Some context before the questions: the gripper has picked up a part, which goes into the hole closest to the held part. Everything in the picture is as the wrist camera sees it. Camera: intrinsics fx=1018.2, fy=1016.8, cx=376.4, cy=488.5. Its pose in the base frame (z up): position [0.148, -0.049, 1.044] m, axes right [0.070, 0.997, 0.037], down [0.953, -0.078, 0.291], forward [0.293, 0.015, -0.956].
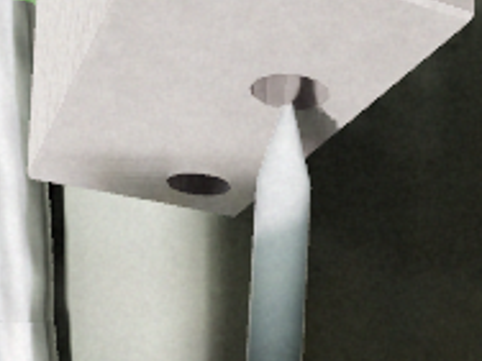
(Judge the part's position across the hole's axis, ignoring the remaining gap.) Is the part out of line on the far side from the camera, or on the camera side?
On the camera side, 4 mm.
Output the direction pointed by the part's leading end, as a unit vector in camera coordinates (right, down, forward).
[0.03, -0.98, 0.18]
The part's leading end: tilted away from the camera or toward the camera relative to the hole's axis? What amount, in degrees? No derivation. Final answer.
away, 6.6°
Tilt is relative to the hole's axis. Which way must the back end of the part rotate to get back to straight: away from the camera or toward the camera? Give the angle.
Away from the camera, 6.6°
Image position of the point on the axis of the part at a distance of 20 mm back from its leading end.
(278, 302)
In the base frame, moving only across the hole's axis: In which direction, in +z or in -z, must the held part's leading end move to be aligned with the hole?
-z
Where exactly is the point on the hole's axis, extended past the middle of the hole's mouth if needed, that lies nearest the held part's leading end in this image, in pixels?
(288, 122)
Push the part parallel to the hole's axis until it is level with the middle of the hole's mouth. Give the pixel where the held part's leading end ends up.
(288, 76)
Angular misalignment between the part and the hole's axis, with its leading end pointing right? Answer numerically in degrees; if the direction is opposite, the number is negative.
0.3
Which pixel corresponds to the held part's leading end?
(287, 107)
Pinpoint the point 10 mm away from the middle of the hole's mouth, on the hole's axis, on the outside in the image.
(286, 189)
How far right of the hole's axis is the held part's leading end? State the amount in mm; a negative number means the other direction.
0
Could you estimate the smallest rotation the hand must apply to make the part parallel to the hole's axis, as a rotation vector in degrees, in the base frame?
[1, 7, 0]
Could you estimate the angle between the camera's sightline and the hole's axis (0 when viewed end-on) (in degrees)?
65.3°
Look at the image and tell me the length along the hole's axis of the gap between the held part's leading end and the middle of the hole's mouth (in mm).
3 mm
